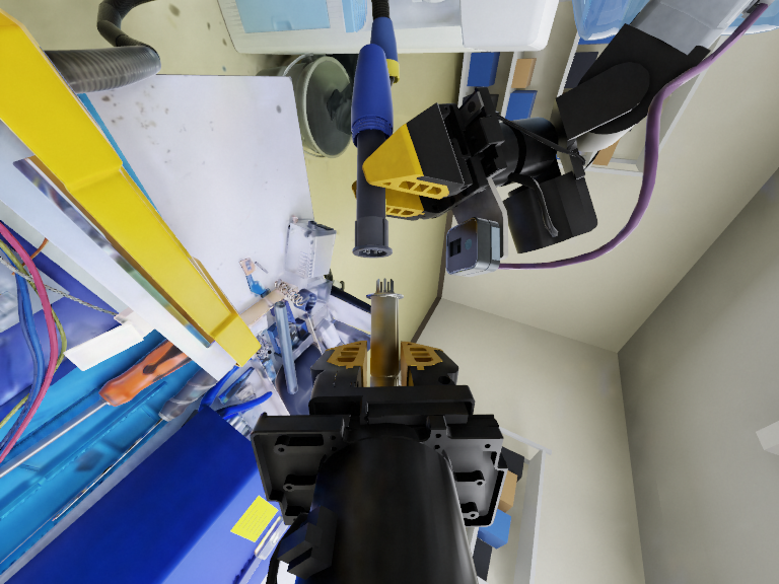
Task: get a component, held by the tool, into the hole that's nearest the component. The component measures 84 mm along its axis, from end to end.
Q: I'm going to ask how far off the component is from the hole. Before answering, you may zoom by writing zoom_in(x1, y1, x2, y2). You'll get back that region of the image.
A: zoom_in(330, 230, 460, 360)
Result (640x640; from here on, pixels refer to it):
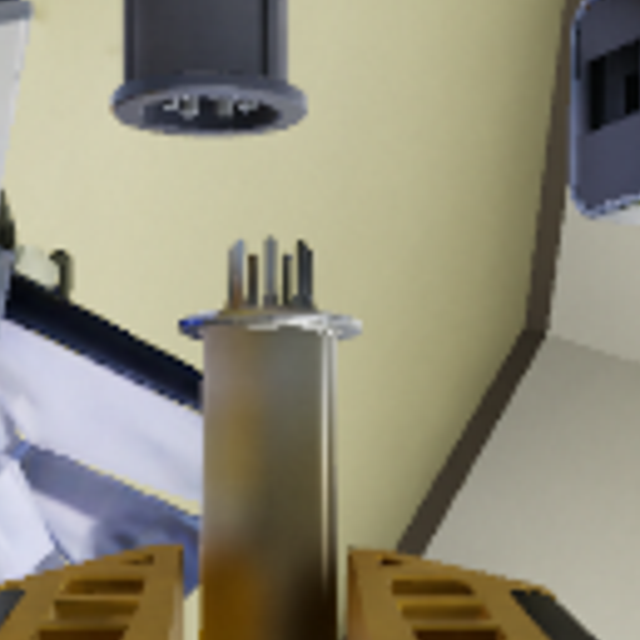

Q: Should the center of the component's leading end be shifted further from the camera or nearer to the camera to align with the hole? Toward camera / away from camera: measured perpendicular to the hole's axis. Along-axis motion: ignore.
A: nearer

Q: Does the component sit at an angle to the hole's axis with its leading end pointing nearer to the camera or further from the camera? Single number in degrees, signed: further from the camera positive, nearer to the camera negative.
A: 4
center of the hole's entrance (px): (209, 115)
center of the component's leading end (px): (270, 245)
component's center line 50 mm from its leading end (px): (268, 569)
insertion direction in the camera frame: [0.00, -0.99, 0.10]
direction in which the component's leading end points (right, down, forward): [0.00, -0.98, 0.18]
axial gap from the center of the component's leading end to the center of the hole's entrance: 18.5 mm
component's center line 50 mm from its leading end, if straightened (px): (270, 567)
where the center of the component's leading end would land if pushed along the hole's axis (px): (270, 130)
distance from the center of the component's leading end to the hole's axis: 13.5 mm
